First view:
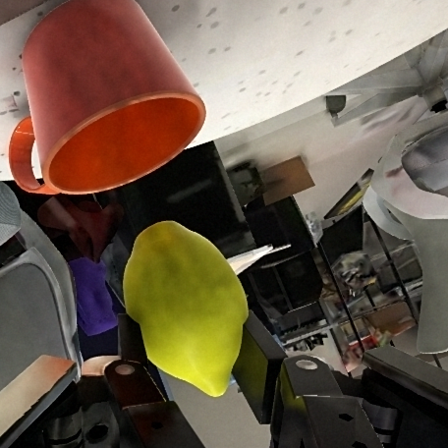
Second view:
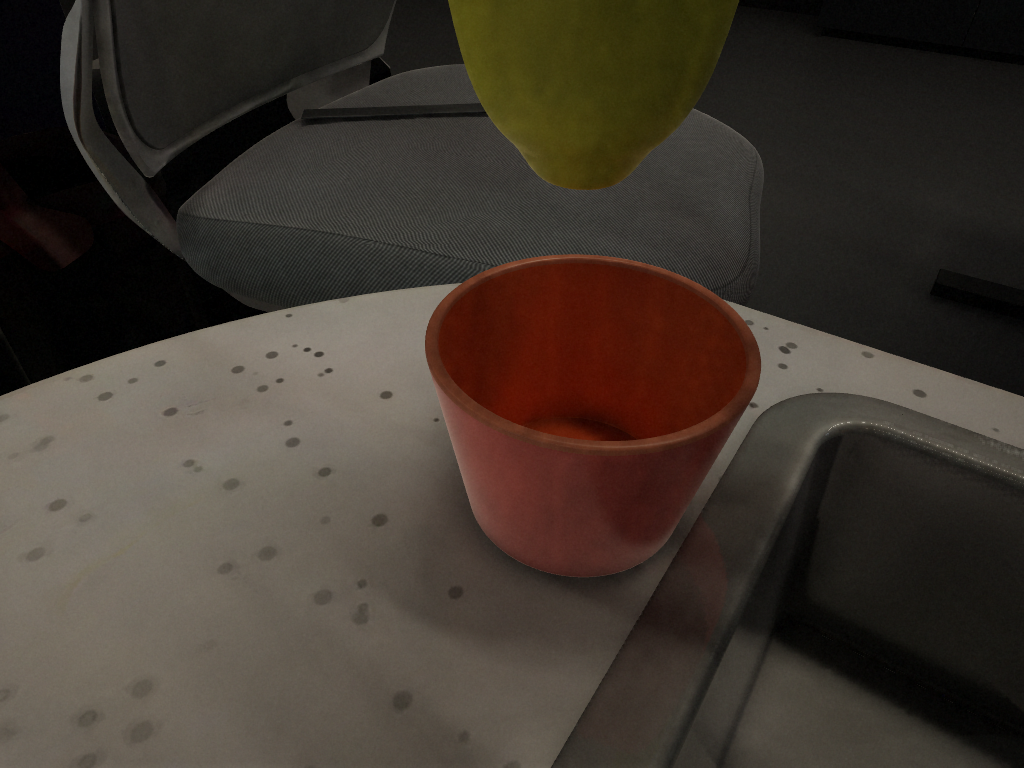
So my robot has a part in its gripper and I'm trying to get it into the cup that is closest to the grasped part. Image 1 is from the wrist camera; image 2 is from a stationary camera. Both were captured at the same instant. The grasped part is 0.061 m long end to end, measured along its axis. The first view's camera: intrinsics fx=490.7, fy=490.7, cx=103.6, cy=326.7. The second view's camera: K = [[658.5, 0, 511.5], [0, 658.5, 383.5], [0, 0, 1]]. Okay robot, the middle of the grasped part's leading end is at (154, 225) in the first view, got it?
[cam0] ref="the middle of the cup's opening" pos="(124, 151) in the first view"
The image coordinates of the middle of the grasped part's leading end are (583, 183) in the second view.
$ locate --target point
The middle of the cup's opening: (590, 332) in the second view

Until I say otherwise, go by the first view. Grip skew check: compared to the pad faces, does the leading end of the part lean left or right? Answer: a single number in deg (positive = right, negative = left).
-19
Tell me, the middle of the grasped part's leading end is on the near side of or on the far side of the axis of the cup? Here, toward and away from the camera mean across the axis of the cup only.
Far side
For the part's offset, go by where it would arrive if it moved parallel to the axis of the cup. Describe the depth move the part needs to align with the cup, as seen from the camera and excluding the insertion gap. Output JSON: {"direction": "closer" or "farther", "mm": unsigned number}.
{"direction": "closer", "mm": 3.9}
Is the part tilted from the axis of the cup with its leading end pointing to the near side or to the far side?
Near side
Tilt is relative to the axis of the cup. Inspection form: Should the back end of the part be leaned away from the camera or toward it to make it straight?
The back end should be leaned 4° toward the camera.
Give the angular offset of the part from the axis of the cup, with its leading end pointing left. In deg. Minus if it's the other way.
-1
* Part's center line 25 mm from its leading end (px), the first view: (180, 294)
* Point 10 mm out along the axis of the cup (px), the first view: (135, 178)
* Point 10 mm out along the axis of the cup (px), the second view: (596, 282)
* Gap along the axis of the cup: 26.3 mm
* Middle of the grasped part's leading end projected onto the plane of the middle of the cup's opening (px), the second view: (570, 325)
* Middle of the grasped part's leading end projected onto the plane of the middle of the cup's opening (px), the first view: (127, 155)
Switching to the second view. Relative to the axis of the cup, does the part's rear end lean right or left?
Left
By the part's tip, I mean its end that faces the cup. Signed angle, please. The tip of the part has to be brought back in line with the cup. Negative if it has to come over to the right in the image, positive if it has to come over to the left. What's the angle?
3°
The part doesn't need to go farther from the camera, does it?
No, it doesn't.
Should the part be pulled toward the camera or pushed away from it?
pulled
